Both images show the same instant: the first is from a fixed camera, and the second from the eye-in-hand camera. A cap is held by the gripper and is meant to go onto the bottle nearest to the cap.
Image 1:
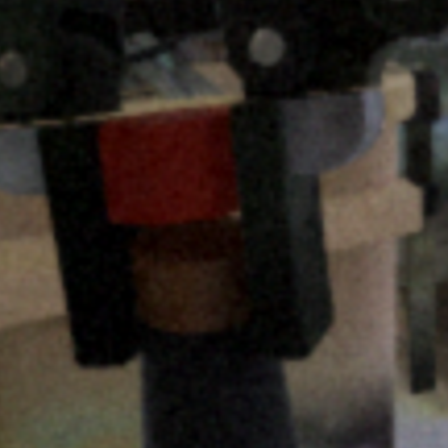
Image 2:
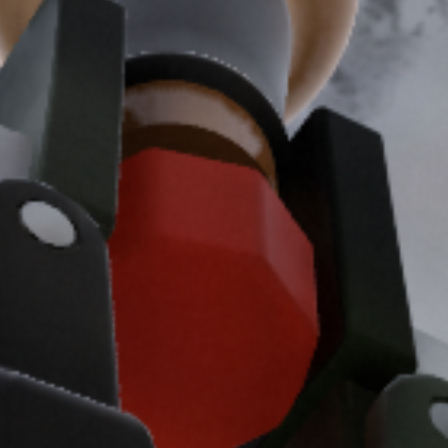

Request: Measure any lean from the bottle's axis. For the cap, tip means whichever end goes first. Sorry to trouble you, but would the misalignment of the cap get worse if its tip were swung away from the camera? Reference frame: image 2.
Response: No
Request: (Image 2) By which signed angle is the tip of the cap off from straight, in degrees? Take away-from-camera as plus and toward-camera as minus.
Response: -8°
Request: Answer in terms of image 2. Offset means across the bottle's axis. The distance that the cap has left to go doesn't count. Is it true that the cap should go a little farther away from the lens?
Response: No
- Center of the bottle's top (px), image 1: (197, 237)
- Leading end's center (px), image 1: (190, 206)
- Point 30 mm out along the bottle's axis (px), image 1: (173, 39)
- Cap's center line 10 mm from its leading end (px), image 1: (180, 141)
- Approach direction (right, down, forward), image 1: [0.04, 0.92, 0.38]
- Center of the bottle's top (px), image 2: (170, 225)
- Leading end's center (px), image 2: (173, 264)
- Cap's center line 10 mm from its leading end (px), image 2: (176, 330)
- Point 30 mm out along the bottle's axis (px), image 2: (175, 387)
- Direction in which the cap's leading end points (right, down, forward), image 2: [0.05, -0.45, 0.89]
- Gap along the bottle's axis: 4 mm
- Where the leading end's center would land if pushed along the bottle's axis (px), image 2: (172, 243)
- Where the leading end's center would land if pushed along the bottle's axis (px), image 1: (194, 233)
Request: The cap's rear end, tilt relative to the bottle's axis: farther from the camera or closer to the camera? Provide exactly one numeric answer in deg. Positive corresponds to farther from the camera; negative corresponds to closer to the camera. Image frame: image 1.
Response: +8
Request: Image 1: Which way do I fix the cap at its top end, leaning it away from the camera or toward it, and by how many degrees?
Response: Toward the camera, 8°
